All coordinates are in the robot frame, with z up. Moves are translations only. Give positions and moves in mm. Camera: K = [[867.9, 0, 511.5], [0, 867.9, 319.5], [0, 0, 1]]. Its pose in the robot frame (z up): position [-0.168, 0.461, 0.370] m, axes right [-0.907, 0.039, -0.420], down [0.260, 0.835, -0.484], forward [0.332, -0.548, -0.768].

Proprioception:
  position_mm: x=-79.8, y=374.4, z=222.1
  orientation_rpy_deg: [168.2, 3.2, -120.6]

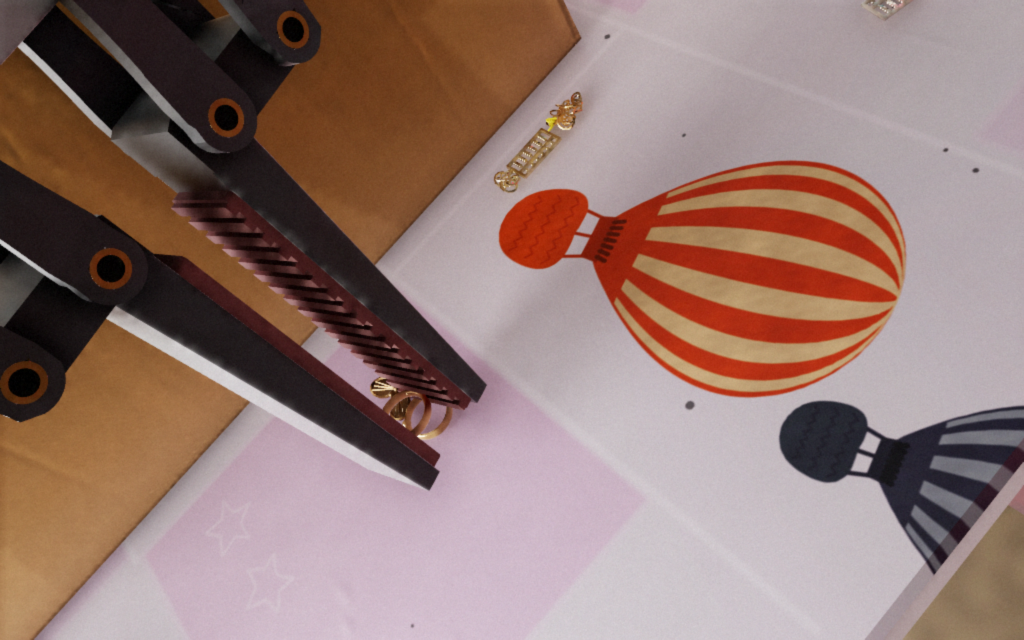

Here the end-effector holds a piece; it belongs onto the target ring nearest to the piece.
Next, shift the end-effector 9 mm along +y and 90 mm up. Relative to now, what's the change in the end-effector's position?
x=0.0, y=9.0, z=90.0
